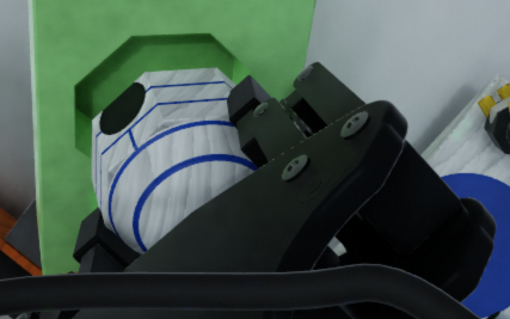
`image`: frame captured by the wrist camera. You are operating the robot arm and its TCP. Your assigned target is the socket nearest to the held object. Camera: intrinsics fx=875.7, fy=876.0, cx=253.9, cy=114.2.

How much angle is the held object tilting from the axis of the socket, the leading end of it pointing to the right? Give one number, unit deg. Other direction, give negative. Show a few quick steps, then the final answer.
Leading end at (176, 141)
20 mm back along its center line: (198, 196)
If it were straight, that would be at (194, 200)
The difference has a component of 4.6 px to the right
At about 4.83 px/mm, that's 4.6 / 4.83 = 1.0 mm
Its rear end leans asin(1.0 / 20) = 3° that way, so its leading end points to the left
Answer: -3
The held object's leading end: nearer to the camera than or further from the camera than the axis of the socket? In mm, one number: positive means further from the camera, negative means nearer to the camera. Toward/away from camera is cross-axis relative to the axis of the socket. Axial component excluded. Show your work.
Leading end at (176, 141), socket at (166, 111)
Gap along the axis ≈ 9.1 mm
Pushed straight in, it lands at (168, 118)
Its miss has a component of 6.7 px further from the camera
Scale that way ≈ 3.4 px/mm
Offset = 6.7 / 3.4 = 2.0 mm
Answer: 2.0
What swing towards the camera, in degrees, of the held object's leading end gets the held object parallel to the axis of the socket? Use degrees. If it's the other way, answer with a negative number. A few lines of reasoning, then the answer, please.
If it were straight, the held object would be seen about 40° from end-on
It's seen about 38° from end-on
Its rear end leans 40 - 38 = 2° nearer to the camera, so its leading end points further from the camera
Answer: 2
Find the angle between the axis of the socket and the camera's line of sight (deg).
38
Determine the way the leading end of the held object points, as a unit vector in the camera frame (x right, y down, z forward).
[-0.30, -0.54, 0.78]
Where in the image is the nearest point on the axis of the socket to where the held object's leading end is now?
(173, 135)
